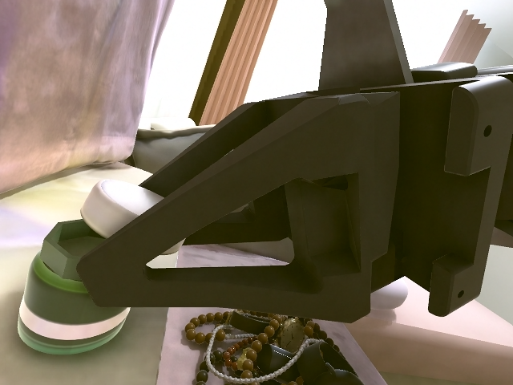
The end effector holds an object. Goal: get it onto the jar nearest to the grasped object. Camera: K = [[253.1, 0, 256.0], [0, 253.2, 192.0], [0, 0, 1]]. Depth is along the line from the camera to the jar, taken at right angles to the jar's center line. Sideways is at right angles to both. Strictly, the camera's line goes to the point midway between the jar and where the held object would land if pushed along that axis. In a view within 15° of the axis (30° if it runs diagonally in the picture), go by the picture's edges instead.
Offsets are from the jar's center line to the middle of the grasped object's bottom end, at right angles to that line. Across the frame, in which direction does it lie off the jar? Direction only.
right
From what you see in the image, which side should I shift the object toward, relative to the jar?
The left
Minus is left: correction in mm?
-8.4 mm
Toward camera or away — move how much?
3.5 mm toward the camera.
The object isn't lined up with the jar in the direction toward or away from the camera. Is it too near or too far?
Too far
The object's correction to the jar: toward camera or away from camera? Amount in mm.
Toward camera, 3.5 mm.
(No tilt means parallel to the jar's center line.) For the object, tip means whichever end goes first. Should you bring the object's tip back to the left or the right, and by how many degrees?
The right, 10°
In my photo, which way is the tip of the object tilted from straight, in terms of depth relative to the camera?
Toward the camera
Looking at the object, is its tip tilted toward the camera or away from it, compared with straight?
toward
